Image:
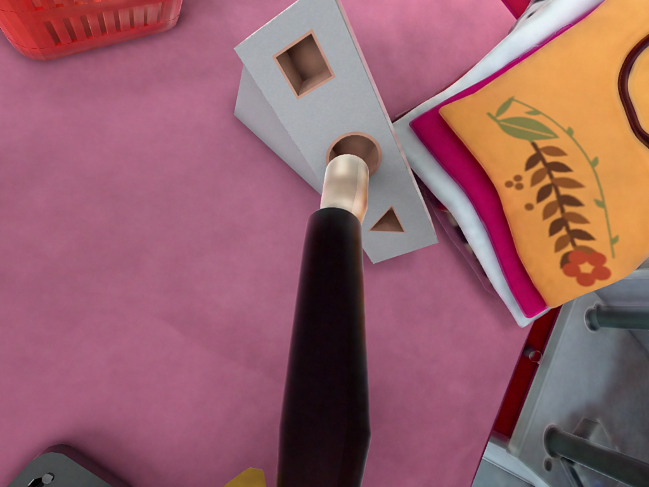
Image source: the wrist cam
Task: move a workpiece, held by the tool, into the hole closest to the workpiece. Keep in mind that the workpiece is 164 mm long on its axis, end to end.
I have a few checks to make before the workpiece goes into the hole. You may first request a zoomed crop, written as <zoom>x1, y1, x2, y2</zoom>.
<zoom>260, 110, 450, 300</zoom>
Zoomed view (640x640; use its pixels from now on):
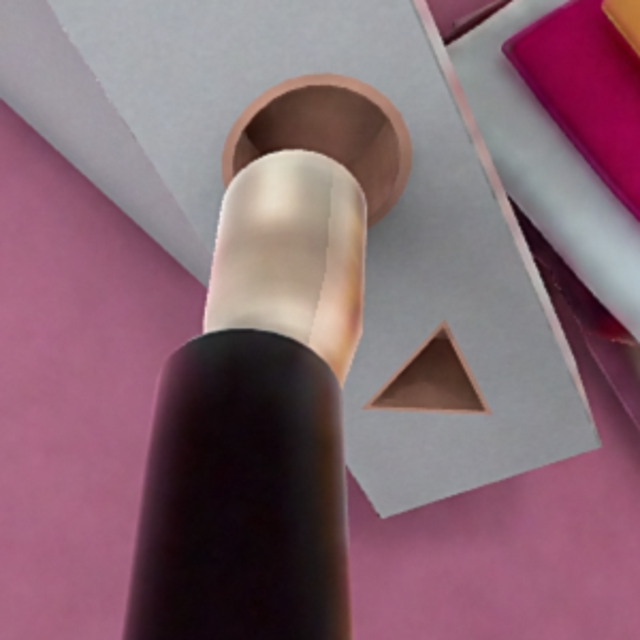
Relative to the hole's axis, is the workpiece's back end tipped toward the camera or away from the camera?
Away
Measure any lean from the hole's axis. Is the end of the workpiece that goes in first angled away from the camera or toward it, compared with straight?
toward
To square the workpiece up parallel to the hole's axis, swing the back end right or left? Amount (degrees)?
0°
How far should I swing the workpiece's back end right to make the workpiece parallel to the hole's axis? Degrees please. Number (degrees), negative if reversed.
0
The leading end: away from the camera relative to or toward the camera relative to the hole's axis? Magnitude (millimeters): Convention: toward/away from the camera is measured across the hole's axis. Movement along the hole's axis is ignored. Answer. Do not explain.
0 mm
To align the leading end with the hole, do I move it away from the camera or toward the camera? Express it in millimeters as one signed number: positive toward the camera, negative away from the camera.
0
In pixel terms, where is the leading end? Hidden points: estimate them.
(293, 210)
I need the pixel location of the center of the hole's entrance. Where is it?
(315, 164)
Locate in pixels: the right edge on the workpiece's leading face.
(365, 208)
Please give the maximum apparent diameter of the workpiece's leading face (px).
143 px
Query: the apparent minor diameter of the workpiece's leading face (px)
123 px
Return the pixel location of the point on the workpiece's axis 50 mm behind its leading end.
(289, 422)
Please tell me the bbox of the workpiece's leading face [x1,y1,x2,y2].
[222, 146, 364, 269]
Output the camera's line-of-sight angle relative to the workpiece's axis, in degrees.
32°
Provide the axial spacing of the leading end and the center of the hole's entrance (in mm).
16 mm
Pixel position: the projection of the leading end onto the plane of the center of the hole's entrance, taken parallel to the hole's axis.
(293, 164)
